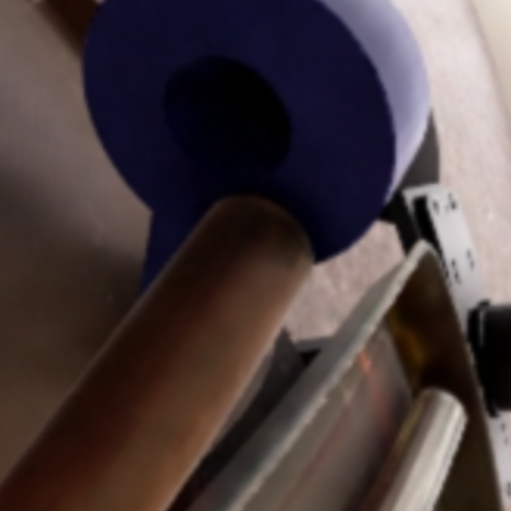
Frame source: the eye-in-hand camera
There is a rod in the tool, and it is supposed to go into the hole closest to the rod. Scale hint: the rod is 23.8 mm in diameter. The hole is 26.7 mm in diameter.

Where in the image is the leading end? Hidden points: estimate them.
(259, 244)
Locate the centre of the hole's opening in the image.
(224, 121)
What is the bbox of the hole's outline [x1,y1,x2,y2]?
[162, 55, 290, 183]
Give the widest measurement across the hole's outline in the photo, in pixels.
143 px
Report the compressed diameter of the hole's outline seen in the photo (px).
109 px
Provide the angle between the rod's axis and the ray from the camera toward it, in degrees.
38°
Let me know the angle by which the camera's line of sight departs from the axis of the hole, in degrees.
32°
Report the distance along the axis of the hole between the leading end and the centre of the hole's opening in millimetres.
3.2 mm
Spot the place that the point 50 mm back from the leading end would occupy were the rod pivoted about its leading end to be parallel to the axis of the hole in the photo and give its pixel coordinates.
(127, 389)
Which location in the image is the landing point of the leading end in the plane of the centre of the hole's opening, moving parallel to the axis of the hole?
(265, 237)
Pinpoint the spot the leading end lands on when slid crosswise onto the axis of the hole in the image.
(217, 126)
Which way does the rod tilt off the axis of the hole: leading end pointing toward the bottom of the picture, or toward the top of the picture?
Up
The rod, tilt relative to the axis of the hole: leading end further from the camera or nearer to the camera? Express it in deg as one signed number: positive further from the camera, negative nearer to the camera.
1
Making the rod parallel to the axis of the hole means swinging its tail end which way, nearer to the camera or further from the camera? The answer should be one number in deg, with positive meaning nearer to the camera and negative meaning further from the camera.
-1
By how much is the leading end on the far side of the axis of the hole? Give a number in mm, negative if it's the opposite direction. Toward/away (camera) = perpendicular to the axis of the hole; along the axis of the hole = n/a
13.0
